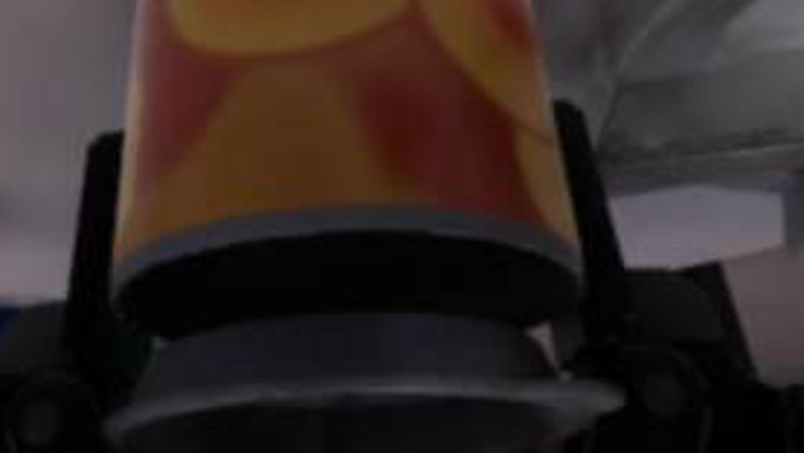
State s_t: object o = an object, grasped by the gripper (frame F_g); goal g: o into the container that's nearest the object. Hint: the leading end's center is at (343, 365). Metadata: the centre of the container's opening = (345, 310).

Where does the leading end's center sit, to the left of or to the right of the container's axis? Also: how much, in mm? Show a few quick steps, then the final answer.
Leading end at (343, 365), container at (345, 310)
Gap along the axis ≈ 4.6 mm
Pushed straight in, it lands at (341, 331)
Its miss has a component of 5.0 px left
Scale that way ≈ 7.08 px/mm
Offset = 5.0 / 7.08 = 0.7 mm
Answer: left, 0.7 mm
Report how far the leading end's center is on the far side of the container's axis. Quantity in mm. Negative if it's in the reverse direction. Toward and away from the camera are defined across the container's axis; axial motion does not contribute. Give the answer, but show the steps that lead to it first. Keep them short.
Leading end at (343, 365), container at (345, 310)
Gap along the axis ≈ 4.6 mm
Pushed straight in, it lands at (341, 331)
Its miss has a component of 21.5 px to the far side
Scale that way ≈ 1.79 px/mm
Offset = 21.5 / 1.79 = 12.0 mm
Answer: 12.0
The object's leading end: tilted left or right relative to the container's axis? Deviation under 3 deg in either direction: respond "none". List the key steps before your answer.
Leading end at (343, 365)
10 mm back along its center line: (347, 442)
If it were straight, that would be at (347, 443)
The difference has a component of 0.7 px right
At about 7.29 px/mm, that's 0.7 / 7.29 = 0.1 mm
Its rear end leans asin(0.1 / 10) = 1° that way, so its leading end points left
Answer: none
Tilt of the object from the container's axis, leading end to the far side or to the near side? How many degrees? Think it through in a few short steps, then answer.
If it were straight, the object would be seen about 79° from end-on
It's seen about 78° from end-on
Its rear end leans 79 - 78 = 1° to the near side, so its leading end points to the far side
Answer: far side, 1 deg
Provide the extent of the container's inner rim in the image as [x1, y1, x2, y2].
[118, 231, 578, 358]
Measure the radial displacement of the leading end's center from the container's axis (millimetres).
12.1 mm
